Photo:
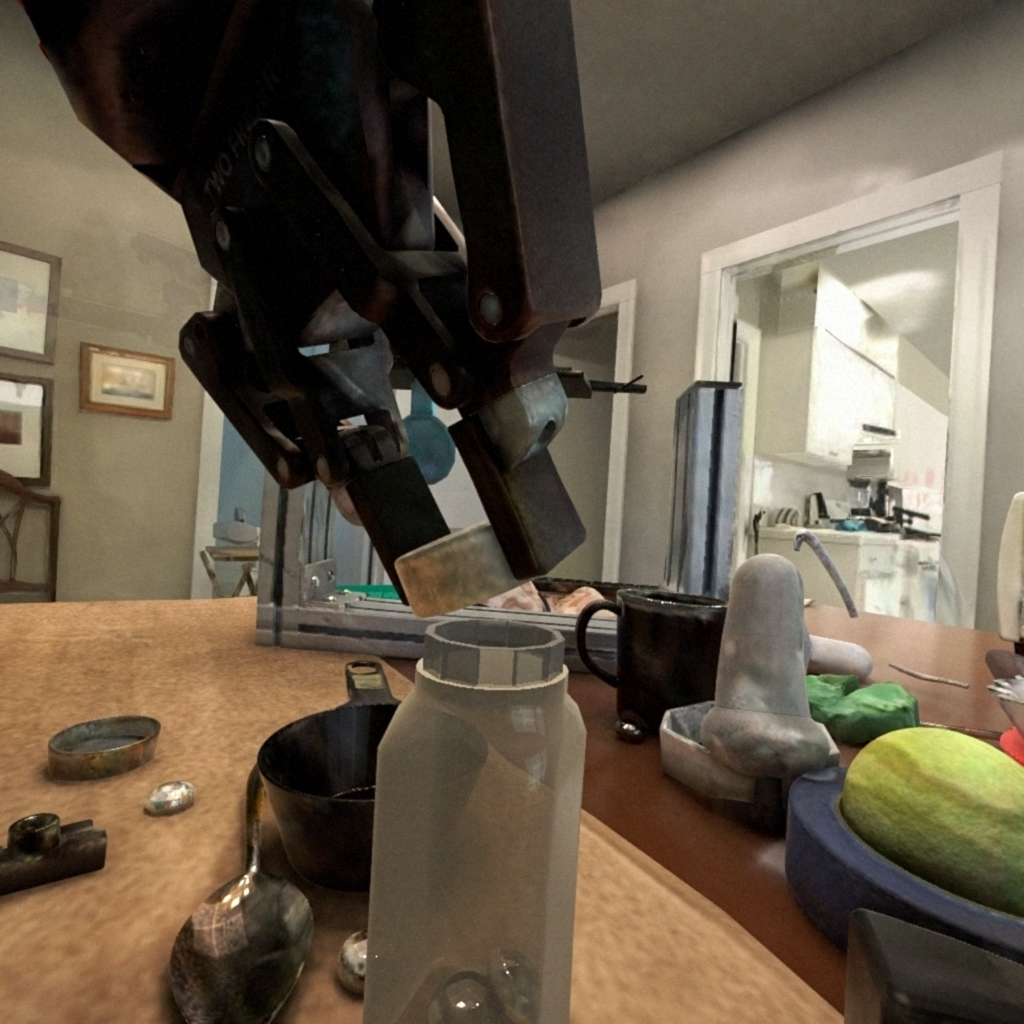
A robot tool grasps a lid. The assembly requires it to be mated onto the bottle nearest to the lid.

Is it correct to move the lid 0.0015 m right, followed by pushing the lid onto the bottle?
Not yet. Swing the lid's back end 25° right, pivoting on its bottom. Then make that move, and guide it straight on.
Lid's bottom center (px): (491, 586)
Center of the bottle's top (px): (494, 631)
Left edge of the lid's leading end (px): (415, 615)
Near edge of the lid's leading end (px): (490, 600)
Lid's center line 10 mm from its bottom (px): (477, 549)
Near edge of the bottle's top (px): (494, 649)
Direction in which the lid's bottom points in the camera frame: [0.36, 0.93, 0.02]
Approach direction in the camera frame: [-0.06, 1.00, -0.01]
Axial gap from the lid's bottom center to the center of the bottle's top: 0.0115 m
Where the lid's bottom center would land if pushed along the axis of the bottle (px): (488, 631)
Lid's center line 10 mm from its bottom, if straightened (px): (493, 546)
